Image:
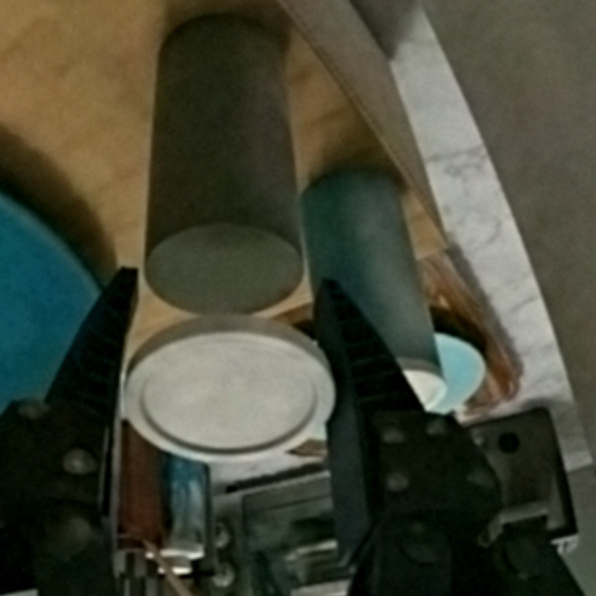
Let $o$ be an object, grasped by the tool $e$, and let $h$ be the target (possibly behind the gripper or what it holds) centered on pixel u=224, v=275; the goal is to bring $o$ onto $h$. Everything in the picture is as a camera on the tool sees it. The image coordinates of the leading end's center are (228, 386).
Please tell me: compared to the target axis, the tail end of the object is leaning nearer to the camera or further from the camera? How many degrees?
Nearer, 14°

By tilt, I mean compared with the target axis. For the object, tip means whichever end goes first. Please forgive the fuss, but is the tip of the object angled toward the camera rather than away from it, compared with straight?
No

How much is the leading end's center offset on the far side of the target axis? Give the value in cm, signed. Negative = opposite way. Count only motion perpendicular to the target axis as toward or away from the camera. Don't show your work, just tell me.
-0.70

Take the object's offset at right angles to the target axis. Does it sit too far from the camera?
No.

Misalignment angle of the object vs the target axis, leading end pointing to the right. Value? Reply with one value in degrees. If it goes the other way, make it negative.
1

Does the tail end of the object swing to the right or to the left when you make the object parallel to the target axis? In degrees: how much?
Right, 1°

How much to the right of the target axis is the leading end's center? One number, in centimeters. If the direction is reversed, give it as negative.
0.03

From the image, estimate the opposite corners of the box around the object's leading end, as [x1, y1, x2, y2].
[125, 311, 330, 444]

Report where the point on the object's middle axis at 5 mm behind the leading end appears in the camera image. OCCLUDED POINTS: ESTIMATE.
(228, 405)

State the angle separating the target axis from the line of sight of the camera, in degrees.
55°

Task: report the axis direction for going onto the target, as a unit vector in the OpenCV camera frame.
[-0.05, -0.82, 0.56]

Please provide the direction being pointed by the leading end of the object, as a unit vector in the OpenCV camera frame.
[-0.04, -0.66, 0.75]

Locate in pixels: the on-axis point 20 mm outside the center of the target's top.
(225, 349)

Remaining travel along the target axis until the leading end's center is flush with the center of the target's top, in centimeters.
3.25 cm

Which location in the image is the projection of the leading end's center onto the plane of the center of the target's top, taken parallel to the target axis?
(224, 258)

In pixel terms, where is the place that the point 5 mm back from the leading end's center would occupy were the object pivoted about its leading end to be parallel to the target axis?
(228, 408)
